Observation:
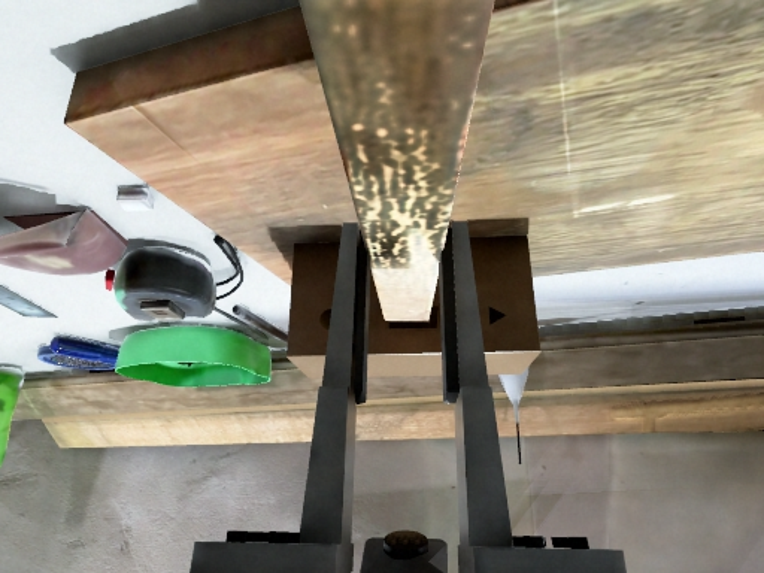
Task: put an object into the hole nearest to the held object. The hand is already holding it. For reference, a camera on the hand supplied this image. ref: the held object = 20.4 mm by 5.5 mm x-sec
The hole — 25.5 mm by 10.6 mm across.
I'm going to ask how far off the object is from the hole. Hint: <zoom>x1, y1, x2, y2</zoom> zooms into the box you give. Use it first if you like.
<zoom>320, 240, 470, 390</zoom>
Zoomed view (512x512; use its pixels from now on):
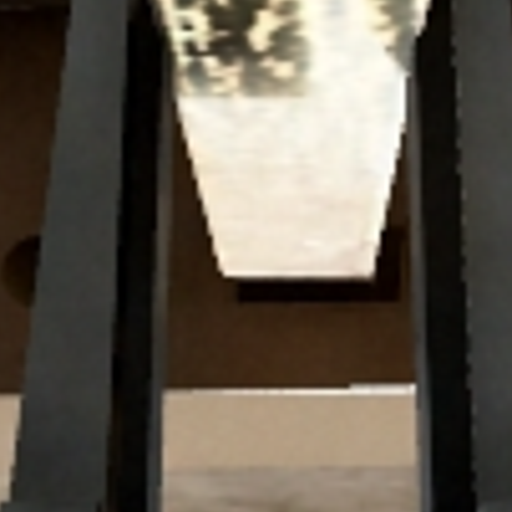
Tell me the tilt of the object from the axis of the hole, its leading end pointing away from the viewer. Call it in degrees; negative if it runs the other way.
7
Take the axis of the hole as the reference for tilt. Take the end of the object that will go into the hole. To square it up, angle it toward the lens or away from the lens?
Toward the lens
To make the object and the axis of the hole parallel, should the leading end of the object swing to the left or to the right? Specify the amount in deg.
right, 1°
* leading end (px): (296, 256)
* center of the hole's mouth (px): (314, 265)
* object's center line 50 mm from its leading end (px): (294, 170)
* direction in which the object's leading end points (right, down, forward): [0.05, 0.24, 0.97]
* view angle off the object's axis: 11°
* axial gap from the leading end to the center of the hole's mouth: 4.4 mm
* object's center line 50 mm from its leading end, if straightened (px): (282, 115)
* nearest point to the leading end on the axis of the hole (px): (313, 255)
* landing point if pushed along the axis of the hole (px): (297, 266)
